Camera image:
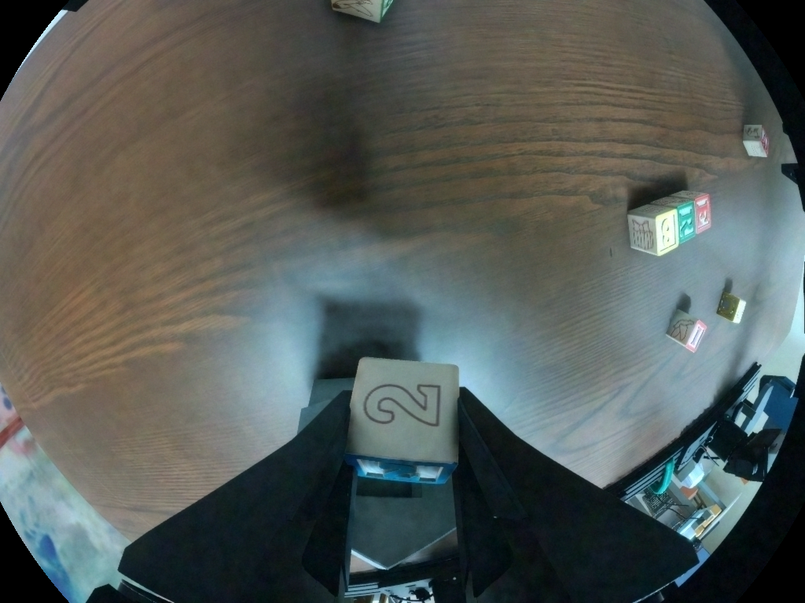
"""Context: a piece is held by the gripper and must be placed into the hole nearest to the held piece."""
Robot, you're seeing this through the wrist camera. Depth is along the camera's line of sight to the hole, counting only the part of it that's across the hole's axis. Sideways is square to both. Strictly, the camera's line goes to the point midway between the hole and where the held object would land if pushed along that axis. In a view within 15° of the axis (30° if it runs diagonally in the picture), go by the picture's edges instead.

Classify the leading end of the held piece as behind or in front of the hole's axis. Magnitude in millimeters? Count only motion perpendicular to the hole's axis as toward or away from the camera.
In front, 2.5 mm
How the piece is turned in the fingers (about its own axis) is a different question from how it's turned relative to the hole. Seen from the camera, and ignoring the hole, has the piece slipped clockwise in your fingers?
Yes
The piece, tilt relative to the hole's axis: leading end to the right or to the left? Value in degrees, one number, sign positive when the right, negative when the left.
9
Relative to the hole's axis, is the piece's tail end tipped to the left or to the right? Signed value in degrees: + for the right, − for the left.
-9
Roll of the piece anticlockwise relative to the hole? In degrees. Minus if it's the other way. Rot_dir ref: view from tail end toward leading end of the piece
-7
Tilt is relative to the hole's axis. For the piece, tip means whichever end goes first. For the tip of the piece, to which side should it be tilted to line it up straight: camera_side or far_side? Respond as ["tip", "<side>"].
["tip", "camera_side"]
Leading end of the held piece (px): (403,440)
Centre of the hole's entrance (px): (387,464)
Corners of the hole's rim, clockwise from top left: (354,431), (418,436), (422,497), (350,494)
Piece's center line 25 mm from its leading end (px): (404,413)
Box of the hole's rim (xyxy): [350, 431, 422, 497]
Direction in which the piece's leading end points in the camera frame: [0.00, 0.69, 0.72]
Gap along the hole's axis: 36.4 mm
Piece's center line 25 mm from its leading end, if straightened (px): (423,407)
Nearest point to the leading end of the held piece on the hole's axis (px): (405,434)
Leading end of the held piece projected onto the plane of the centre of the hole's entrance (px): (385,469)
